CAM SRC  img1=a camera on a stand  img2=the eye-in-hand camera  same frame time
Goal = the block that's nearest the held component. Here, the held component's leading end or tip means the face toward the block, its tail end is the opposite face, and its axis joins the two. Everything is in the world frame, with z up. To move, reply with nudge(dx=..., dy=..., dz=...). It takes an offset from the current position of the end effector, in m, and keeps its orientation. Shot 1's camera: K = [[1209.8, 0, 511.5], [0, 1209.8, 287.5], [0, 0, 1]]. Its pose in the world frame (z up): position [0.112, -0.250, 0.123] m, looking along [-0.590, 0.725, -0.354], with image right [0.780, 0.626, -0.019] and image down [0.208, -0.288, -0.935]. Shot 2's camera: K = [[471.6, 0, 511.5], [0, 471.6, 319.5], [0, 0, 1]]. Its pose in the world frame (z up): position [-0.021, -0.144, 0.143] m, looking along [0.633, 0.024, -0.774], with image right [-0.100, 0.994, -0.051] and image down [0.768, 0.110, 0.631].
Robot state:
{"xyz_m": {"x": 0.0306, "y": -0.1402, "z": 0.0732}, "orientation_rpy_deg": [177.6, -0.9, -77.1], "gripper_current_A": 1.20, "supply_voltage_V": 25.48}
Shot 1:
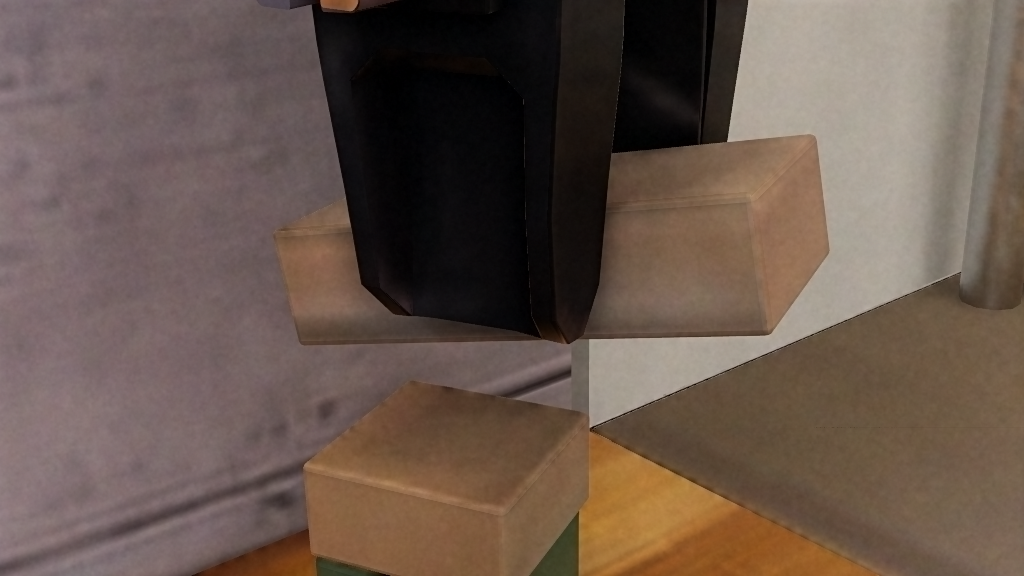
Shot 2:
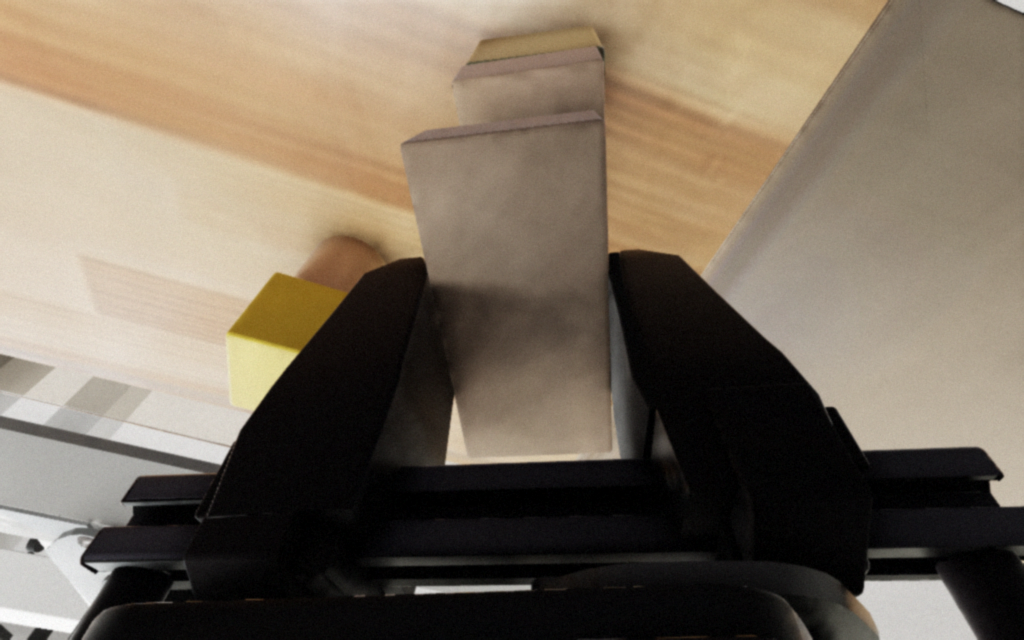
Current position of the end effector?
{"x": 0.0306, "y": -0.1402, "z": 0.0732}
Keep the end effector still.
nudge(dx=0.0000, dy=0.0000, dz=0.0000)
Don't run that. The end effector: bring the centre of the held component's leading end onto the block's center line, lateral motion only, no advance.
nudge(dx=-0.0179, dy=-0.0011, dz=0.0000)
